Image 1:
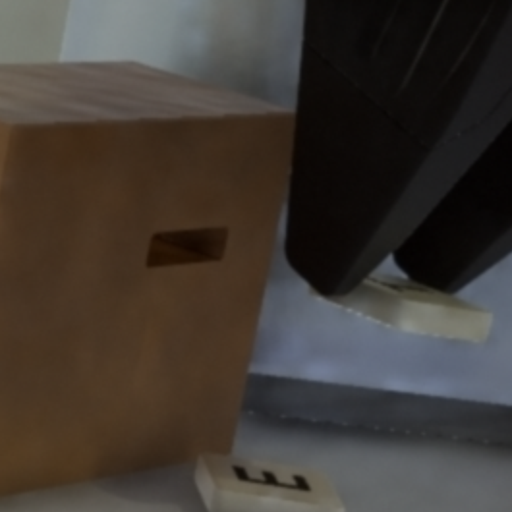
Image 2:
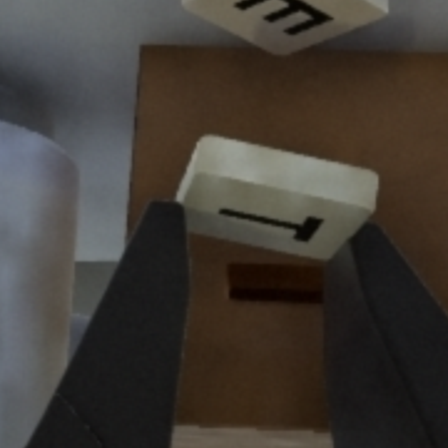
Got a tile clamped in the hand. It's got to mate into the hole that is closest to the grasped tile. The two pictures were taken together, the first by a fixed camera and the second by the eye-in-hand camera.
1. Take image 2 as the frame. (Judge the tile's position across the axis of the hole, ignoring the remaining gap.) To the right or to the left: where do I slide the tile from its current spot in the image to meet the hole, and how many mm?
To the right, 5.7 mm
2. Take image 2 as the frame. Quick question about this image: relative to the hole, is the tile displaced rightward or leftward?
It's displaced leftward.
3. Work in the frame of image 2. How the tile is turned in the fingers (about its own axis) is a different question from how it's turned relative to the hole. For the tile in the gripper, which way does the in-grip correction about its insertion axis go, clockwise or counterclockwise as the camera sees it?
counterclockwise
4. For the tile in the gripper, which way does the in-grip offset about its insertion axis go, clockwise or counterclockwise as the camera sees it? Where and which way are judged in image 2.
clockwise
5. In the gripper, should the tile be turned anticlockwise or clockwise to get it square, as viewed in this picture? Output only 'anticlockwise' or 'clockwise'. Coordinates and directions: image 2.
anticlockwise
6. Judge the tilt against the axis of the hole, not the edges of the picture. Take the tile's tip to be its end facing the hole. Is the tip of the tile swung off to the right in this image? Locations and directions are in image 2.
No.
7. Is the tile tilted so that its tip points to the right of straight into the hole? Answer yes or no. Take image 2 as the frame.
no
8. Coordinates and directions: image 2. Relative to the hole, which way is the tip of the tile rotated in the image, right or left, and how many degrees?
Left, 12 degrees
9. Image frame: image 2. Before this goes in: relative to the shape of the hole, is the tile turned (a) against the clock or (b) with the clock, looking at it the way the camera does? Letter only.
b
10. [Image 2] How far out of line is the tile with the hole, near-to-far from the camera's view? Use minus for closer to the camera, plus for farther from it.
-1.0 mm
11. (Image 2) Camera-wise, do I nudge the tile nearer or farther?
farther
